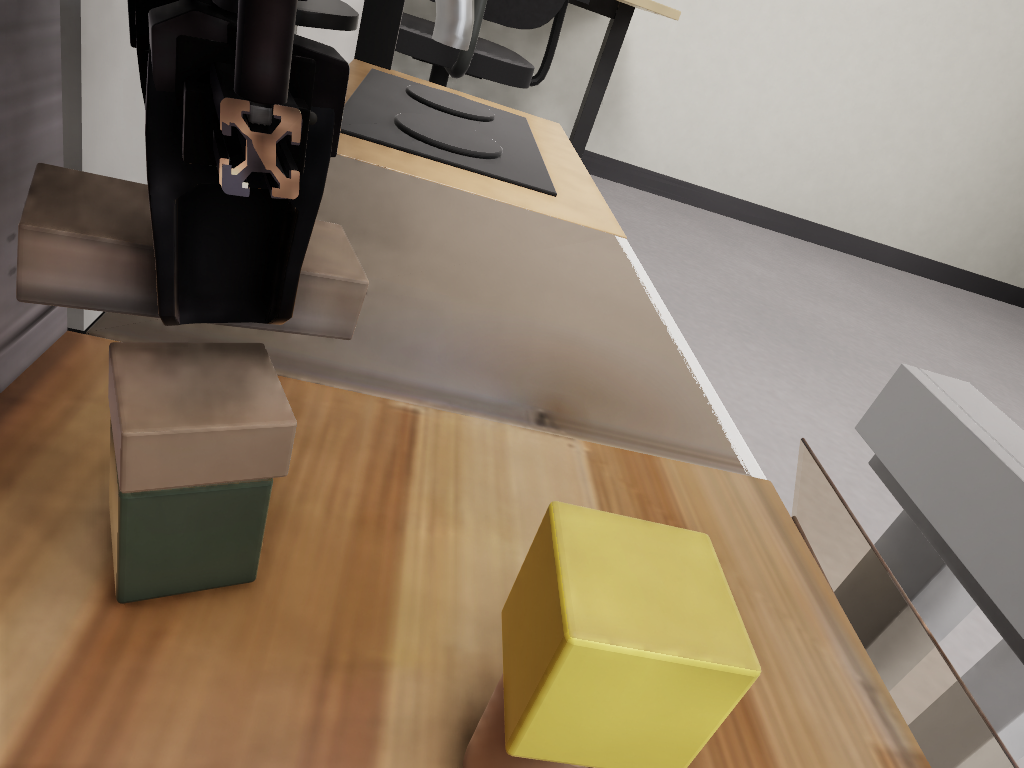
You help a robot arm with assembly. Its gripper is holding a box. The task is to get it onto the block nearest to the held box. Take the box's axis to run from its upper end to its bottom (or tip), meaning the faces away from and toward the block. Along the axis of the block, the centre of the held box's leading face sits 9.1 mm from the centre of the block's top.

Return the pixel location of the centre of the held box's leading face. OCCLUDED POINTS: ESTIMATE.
[199, 289]

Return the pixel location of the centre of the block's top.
[202, 381]

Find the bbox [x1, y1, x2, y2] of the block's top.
[107, 339, 300, 434]

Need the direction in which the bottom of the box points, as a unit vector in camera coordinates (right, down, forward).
[-0.37, 0.81, 0.47]

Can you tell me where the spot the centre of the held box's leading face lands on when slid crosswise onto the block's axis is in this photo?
[206, 341]

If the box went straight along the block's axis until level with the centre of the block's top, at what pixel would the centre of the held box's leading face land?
[195, 326]

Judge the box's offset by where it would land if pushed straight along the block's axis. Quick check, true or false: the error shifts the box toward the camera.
False

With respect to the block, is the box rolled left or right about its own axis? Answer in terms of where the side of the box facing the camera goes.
left

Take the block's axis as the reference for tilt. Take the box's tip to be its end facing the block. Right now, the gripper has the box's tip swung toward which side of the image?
Left

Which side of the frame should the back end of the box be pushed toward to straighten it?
Left

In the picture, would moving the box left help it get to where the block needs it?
No

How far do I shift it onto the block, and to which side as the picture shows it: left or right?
2.1 mm to the right

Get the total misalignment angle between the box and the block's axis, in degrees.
4.1
